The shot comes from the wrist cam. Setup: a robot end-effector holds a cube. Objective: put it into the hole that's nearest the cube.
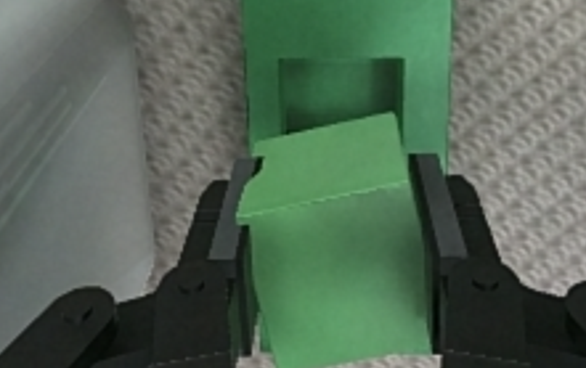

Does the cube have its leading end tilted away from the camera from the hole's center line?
yes

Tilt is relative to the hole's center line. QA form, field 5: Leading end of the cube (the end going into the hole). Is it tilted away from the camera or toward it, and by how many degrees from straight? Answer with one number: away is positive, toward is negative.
8°

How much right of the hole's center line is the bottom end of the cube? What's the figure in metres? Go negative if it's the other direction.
-0.001

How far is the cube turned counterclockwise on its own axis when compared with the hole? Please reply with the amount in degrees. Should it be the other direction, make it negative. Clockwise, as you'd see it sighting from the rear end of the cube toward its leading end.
13

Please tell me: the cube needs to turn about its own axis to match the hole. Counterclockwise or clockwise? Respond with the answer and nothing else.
clockwise

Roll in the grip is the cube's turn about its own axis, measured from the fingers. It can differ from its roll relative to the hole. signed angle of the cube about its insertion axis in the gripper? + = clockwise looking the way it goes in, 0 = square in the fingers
-11°

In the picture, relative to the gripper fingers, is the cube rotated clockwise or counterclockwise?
It's rotated counterclockwise.

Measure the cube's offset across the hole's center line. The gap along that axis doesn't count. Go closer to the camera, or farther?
Closer.

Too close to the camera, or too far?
Too far.

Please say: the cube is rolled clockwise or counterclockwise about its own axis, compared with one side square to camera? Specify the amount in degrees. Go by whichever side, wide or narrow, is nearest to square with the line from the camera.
counterclockwise, 12°

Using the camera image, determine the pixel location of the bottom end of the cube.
(340, 191)

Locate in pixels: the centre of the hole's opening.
(341, 114)

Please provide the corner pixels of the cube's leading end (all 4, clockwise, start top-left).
(255, 140), (394, 110), (425, 241), (289, 269)

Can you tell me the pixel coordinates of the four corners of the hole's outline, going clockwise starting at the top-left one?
(277, 58), (404, 57), (403, 168), (281, 168)

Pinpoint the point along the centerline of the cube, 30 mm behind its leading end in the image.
(342, 263)

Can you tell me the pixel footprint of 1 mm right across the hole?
3.3

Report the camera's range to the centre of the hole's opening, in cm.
20.8 cm

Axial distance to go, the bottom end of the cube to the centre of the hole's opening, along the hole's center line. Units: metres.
0.034 m

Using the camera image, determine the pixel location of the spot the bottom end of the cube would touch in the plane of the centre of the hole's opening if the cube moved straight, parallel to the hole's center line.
(339, 120)

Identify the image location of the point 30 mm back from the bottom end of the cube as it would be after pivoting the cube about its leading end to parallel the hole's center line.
(343, 281)
